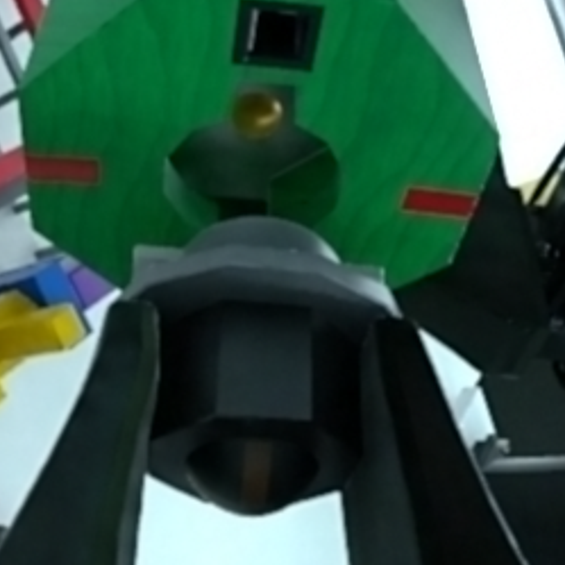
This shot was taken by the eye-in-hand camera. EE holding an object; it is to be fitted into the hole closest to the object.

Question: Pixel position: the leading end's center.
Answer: (258, 264)
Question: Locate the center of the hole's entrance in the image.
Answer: (254, 182)
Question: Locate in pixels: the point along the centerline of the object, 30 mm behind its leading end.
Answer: (252, 453)
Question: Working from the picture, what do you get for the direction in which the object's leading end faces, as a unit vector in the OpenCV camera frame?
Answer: [0.01, -0.86, 0.50]
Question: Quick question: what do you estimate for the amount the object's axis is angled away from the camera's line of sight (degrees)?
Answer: 52°
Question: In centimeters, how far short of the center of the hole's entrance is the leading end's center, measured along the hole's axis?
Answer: 0.9 cm
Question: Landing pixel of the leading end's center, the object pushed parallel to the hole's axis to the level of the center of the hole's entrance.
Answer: (259, 220)
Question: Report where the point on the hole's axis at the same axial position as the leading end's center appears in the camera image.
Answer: (252, 226)
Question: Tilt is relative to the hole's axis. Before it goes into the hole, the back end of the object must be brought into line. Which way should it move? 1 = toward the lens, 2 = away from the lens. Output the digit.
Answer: 1
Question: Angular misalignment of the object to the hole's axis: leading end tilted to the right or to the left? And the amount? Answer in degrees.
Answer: right, 1°
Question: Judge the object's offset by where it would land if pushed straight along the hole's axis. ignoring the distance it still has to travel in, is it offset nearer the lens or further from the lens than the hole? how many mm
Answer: further from the lens, 8 mm
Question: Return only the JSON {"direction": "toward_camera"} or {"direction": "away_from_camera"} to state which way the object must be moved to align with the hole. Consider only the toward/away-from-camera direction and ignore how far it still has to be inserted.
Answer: {"direction": "toward_camera"}
